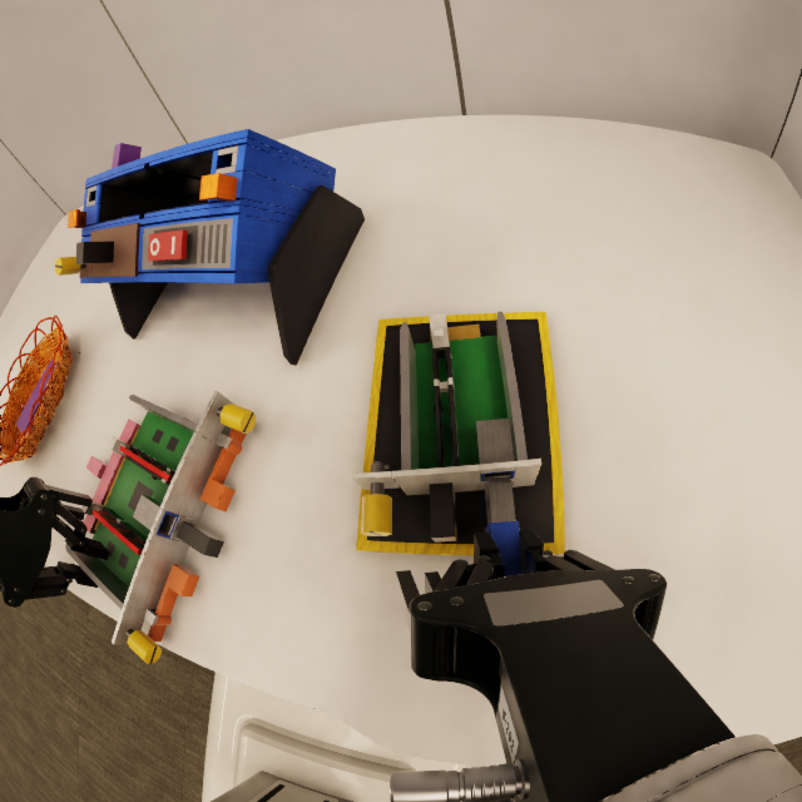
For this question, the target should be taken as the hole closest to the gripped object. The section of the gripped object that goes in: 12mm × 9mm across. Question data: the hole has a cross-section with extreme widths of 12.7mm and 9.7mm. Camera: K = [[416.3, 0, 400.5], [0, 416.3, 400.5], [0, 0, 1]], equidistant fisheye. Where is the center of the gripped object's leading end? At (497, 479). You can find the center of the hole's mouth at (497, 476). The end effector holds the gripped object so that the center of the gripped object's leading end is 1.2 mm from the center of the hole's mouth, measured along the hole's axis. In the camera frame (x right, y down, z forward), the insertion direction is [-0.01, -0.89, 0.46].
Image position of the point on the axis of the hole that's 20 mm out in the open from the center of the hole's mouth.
(501, 515)
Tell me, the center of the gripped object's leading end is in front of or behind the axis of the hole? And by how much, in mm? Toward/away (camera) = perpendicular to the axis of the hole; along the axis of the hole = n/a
Can't tell exactly from this view: probably between 0.0 mm and 10.0 mm behind. I'd look again from closer, or from another side.
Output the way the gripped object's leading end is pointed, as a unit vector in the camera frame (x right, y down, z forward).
[-0.01, -0.87, 0.49]
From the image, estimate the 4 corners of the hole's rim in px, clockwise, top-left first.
(484, 474), (511, 471), (510, 477), (484, 480)
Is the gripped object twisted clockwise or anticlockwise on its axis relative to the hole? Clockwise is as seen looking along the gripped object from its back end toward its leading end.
Clockwise
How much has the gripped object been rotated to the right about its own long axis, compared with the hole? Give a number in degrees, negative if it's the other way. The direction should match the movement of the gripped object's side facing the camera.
+12
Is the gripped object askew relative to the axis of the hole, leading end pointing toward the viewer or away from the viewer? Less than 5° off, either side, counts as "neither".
neither
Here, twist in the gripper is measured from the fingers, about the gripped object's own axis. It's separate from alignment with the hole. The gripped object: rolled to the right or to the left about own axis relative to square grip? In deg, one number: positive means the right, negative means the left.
+2
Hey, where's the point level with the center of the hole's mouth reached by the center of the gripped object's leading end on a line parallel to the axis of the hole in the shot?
(497, 477)
